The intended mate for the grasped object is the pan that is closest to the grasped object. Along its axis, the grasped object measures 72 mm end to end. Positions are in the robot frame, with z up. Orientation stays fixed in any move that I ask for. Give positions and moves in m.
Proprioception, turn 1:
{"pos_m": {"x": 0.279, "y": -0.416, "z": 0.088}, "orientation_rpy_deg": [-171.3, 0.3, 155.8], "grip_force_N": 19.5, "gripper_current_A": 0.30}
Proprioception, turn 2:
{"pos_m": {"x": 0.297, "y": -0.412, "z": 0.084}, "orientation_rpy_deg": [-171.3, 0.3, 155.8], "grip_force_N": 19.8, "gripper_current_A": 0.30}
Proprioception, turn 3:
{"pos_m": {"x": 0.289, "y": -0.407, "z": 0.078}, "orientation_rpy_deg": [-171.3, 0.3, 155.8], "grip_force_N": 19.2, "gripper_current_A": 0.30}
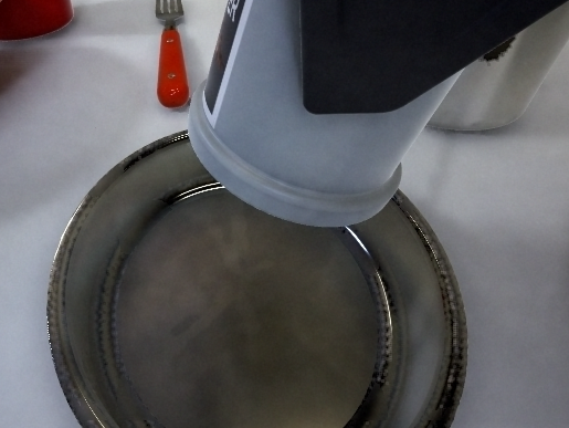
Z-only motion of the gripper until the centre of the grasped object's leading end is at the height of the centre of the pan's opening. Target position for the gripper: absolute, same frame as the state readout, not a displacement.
{"x": 0.289, "y": -0.407, "z": 0.051}
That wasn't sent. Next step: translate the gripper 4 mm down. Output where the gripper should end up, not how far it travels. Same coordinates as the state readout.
{"x": 0.289, "y": -0.407, "z": 0.074}
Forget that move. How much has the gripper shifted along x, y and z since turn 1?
{"x": 0.010, "y": 0.009, "z": -0.010}
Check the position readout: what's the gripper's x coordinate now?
0.289 m
